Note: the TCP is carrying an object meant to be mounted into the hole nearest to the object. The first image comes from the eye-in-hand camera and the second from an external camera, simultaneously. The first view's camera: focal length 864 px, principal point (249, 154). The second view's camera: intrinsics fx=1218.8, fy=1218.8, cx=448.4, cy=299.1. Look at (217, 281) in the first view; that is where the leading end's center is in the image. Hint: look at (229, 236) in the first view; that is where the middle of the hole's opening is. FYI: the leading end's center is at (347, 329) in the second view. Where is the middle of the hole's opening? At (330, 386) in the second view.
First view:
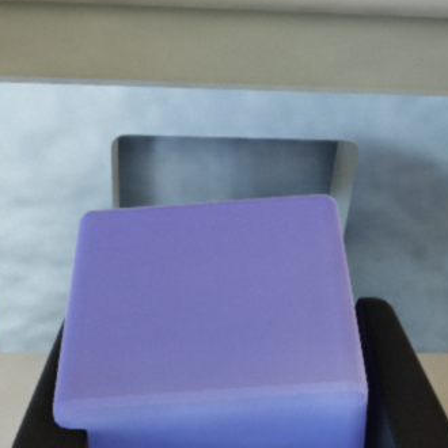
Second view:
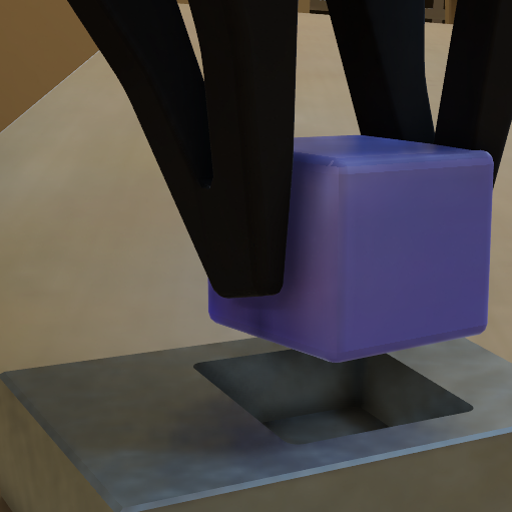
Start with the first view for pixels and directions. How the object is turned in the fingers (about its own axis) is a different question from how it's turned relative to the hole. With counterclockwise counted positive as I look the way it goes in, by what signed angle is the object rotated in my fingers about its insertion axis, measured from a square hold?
8°
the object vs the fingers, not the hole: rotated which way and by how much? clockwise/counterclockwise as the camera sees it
counterclockwise, 8°
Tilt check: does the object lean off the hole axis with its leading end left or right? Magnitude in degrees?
1° right
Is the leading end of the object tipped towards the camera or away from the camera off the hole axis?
towards
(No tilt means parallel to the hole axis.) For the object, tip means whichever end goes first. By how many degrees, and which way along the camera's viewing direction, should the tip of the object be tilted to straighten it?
6° away from the camera
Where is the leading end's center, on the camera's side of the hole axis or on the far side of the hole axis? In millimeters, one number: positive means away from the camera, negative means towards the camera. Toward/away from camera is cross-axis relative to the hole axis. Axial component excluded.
-0.6
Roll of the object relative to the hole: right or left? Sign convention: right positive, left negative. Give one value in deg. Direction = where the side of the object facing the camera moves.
-8
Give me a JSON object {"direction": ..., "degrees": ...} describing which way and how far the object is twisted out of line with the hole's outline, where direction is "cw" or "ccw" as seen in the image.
{"direction": "ccw", "degrees": 8}
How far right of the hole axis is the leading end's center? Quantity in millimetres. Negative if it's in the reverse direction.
-1.8
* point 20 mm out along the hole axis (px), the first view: (237, 357)
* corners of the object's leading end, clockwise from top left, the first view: (77, 204), (335, 186), (332, 345), (120, 360)
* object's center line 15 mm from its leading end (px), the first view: (219, 390)
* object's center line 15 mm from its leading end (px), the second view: (348, 225)
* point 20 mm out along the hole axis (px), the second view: (339, 253)
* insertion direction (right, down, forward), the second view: [-0.09, 0.95, 0.30]
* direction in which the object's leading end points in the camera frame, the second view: [-0.03, 0.98, 0.21]
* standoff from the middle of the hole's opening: 8.7 mm
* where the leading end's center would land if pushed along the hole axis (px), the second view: (343, 385)
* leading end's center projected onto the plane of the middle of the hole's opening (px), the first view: (215, 234)
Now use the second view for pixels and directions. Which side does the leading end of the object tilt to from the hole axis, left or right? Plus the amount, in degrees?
3° right
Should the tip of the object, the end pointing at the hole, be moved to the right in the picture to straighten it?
No
